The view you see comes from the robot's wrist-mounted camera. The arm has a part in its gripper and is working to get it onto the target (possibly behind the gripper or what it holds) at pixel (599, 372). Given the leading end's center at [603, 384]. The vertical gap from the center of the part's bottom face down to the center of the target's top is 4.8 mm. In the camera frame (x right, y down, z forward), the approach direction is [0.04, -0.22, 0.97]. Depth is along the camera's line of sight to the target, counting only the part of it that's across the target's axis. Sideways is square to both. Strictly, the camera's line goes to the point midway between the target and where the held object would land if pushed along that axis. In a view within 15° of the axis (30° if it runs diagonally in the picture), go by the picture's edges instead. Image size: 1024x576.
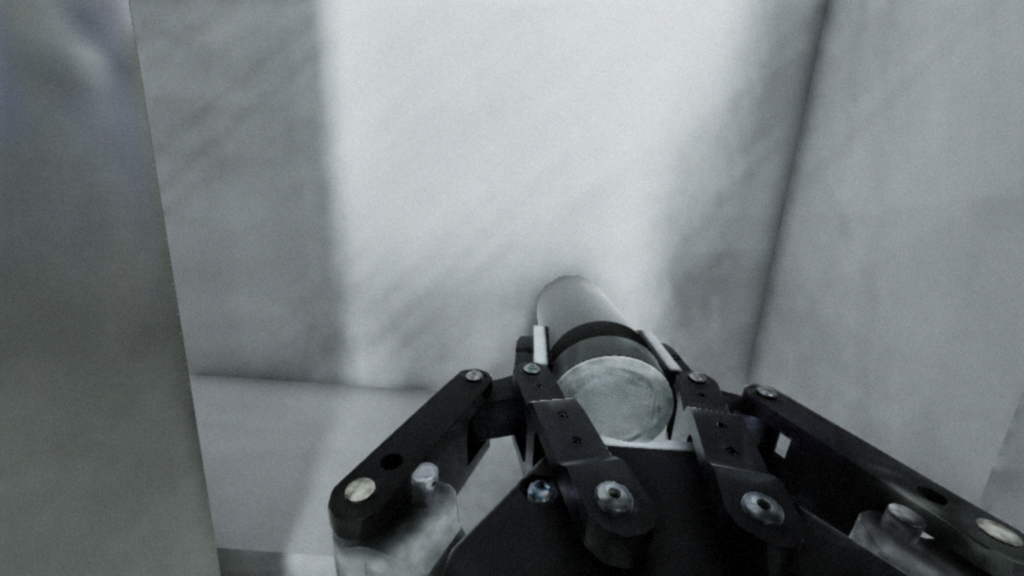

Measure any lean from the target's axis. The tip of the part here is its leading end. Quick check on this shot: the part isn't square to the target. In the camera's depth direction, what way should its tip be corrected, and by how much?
Away from the camera, 9°
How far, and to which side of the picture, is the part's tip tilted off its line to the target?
6° to the right
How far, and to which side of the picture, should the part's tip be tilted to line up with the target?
6° to the left
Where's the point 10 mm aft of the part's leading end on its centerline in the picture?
[608, 403]
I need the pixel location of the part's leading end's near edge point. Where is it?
[583, 339]
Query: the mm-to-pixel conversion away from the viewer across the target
2.5
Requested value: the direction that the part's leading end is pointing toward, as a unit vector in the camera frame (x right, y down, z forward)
[0.06, -0.40, 0.92]
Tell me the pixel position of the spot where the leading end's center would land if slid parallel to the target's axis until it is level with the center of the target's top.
[600, 378]
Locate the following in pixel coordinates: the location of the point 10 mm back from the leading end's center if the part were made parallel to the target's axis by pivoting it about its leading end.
[609, 398]
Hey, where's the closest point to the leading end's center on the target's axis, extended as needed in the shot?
[601, 378]
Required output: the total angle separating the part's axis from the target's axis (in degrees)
11°
